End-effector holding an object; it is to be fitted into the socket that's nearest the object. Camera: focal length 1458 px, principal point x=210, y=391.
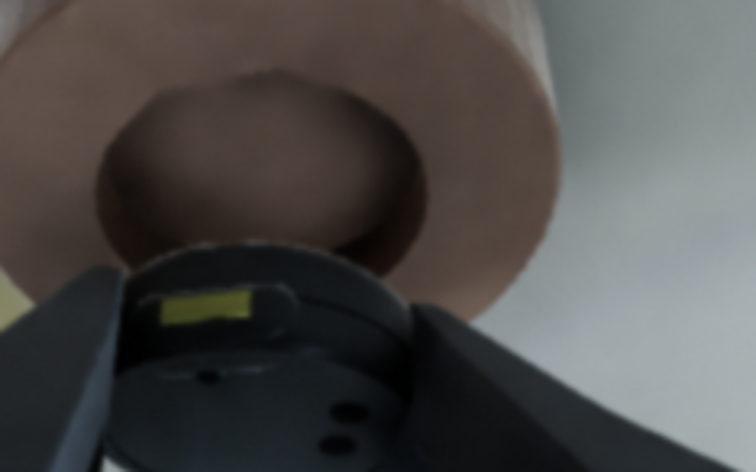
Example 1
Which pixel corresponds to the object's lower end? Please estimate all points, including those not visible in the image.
x=257, y=310
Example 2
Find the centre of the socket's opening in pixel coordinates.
x=259, y=203
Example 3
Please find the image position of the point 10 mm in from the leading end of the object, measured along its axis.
x=252, y=407
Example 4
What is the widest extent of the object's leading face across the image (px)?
287 px
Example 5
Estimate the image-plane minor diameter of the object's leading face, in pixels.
153 px
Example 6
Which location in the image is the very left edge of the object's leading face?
x=114, y=304
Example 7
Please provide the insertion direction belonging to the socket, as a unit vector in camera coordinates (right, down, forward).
[0.03, -0.78, 0.62]
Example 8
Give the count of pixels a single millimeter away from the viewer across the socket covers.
7.7
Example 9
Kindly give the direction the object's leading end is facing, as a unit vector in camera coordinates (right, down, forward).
[0.06, -0.87, 0.48]
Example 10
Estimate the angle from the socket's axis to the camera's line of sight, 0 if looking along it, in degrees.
44 deg
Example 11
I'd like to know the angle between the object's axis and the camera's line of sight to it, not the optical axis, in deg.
58 deg
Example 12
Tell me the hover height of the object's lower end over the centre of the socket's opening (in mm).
11.4 mm
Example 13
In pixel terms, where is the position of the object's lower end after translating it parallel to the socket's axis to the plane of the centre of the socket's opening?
x=258, y=220
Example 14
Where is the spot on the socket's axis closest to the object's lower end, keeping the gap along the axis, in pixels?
x=258, y=293
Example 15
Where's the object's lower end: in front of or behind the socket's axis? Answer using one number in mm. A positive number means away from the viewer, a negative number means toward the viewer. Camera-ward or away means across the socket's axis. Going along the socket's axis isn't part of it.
2.3
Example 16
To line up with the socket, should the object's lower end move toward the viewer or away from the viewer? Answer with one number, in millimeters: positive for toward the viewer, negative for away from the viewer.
2.3
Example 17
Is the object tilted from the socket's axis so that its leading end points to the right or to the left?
Right
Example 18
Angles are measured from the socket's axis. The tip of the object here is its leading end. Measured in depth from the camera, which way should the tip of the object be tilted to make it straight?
Away from the camera
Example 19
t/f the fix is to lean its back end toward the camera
true
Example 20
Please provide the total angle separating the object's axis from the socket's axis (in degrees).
10 deg
